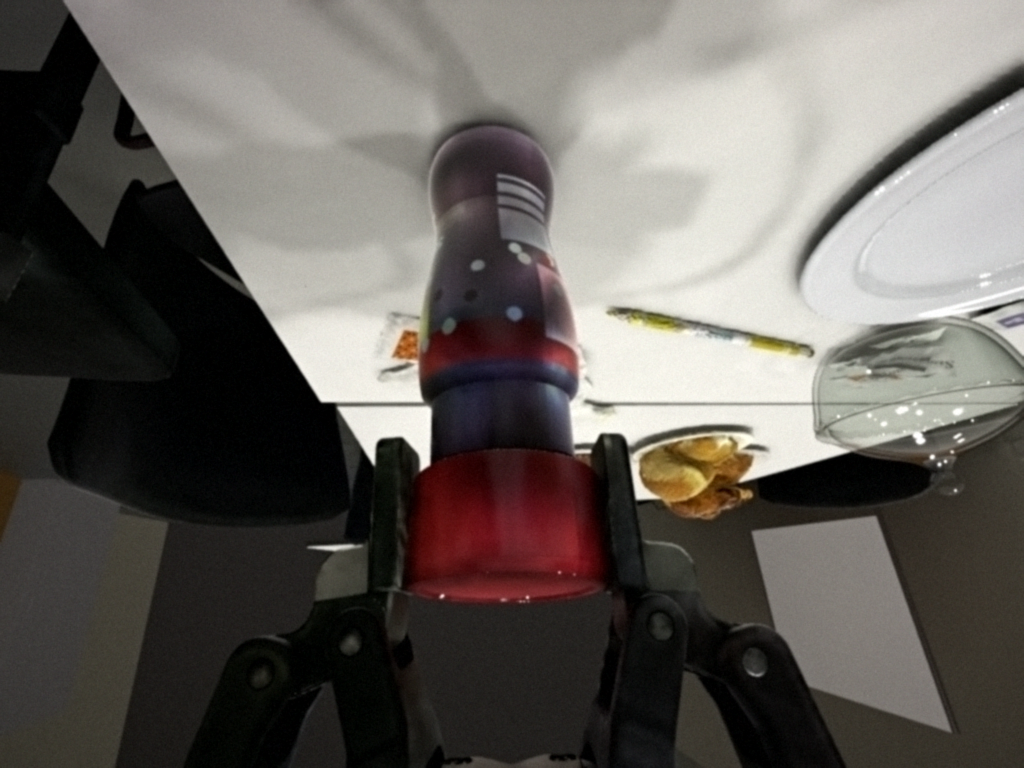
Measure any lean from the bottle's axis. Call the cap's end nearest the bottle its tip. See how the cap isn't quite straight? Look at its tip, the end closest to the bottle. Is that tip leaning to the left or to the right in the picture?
Right
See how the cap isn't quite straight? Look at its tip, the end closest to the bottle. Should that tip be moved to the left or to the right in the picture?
Left
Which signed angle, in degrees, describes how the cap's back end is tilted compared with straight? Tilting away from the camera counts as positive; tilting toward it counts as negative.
-10°
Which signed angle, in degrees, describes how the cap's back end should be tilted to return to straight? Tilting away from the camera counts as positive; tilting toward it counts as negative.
+10°
